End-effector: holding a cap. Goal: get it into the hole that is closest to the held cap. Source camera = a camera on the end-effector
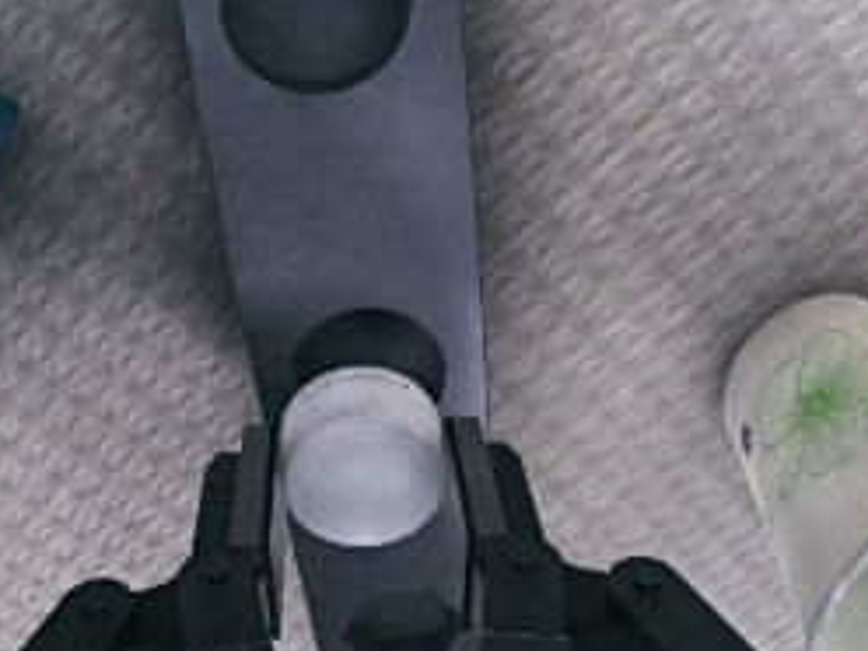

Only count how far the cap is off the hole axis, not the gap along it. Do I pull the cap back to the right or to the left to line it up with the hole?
right

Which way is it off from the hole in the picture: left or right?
Left

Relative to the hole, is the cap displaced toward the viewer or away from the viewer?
Away from the viewer

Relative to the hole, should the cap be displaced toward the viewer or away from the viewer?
Toward the viewer
